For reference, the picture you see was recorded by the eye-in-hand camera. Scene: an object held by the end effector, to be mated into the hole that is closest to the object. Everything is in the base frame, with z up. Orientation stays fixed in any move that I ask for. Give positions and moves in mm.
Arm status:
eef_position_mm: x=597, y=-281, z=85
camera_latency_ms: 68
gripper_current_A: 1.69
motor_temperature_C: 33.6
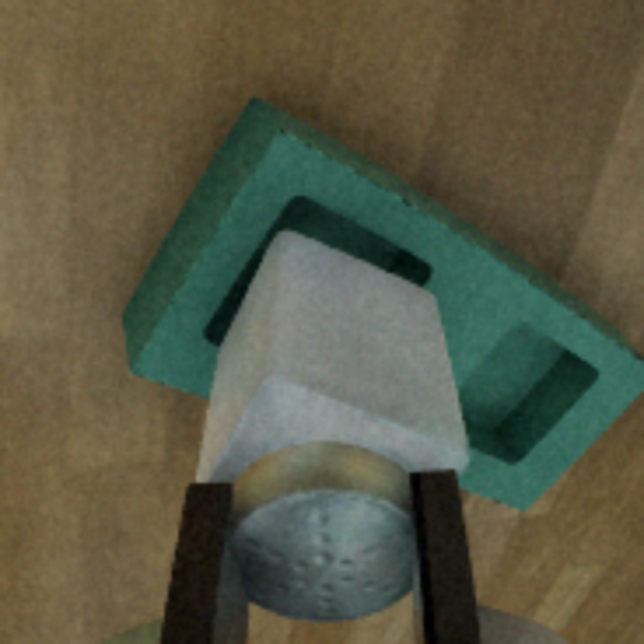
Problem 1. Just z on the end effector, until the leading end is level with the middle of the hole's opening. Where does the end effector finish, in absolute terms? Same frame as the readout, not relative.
x=597, y=-281, z=79
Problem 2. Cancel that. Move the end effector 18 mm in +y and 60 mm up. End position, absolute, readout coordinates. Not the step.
x=597, y=-263, z=145
